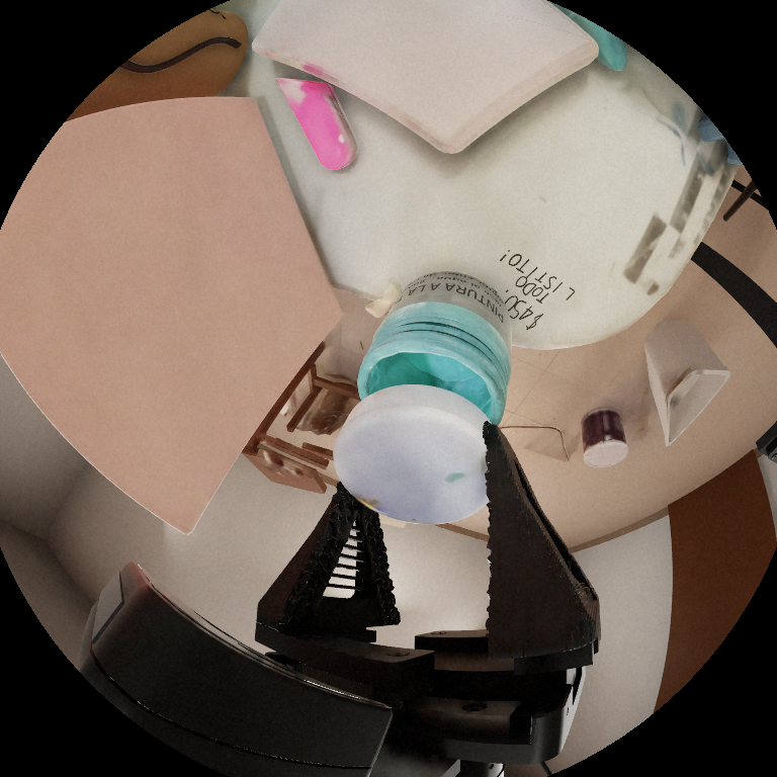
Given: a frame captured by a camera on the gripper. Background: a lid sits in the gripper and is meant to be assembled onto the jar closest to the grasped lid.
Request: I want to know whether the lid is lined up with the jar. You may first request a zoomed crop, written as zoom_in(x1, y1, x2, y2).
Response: zoom_in(270, 280, 560, 570)
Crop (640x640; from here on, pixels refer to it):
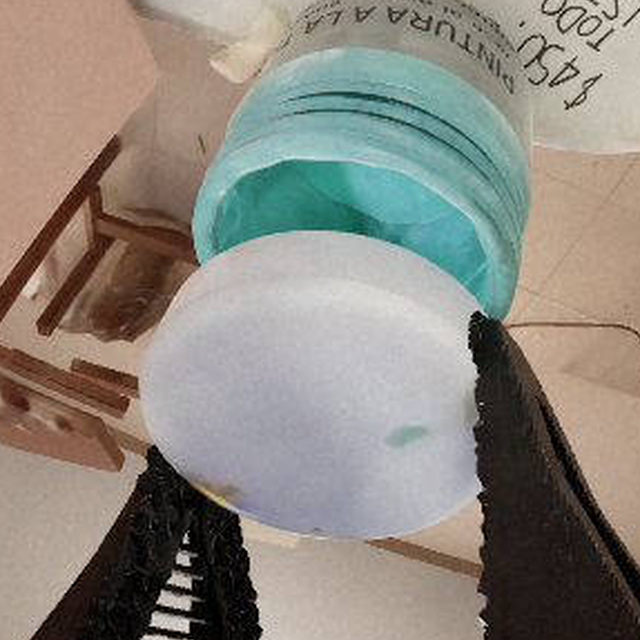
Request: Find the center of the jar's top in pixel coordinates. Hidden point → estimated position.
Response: (346, 279)
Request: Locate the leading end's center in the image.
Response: (329, 380)
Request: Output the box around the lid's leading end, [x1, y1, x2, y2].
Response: [164, 229, 505, 486]
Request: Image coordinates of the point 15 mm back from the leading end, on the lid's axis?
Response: (316, 436)
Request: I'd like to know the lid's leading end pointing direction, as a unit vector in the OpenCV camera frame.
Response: [0.23, -0.52, 0.82]
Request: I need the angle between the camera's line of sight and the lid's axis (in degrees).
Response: 45°
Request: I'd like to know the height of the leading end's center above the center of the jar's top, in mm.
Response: 16 mm
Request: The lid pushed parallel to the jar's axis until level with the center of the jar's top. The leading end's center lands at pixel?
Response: (349, 316)
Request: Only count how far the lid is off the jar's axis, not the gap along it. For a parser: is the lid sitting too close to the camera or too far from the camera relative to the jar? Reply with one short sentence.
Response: It is too far from the camera.
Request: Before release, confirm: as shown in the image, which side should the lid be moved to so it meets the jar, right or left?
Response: Left
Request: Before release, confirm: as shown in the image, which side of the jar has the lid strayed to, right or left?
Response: Right
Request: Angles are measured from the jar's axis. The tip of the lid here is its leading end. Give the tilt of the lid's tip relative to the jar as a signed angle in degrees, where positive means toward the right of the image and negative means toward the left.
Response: -4°
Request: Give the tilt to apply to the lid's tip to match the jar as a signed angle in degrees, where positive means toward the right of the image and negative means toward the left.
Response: +4°
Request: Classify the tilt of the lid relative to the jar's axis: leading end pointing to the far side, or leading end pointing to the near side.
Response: far side
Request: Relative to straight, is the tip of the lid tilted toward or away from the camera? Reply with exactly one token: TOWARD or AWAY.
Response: AWAY
